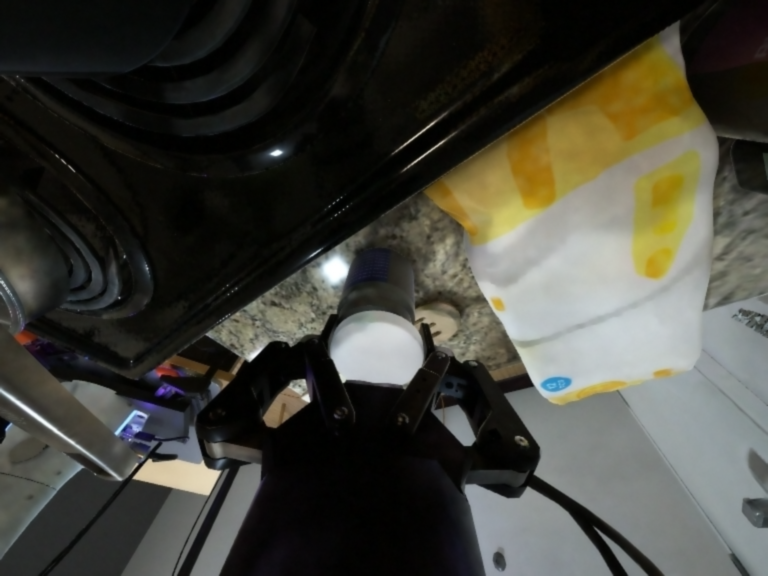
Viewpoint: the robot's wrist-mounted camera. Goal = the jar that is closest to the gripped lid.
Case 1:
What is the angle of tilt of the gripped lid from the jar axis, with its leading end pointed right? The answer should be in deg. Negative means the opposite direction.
-0.1
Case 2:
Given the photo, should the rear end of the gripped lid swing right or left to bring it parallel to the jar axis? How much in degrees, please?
Left, 0.1 degrees
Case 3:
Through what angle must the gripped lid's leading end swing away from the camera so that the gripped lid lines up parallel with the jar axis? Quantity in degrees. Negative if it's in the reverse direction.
-7.1
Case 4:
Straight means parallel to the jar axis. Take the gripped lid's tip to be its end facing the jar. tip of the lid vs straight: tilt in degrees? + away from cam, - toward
+7.1°
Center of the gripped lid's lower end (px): (377, 347)
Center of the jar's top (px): (373, 334)
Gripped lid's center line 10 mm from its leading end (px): (376, 357)
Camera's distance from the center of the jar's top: 19.0 cm
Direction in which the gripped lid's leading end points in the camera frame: [0.06, -0.51, 0.86]
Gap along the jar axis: 1.13 cm
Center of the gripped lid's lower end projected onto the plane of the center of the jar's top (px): (379, 335)
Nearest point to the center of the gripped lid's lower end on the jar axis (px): (371, 346)
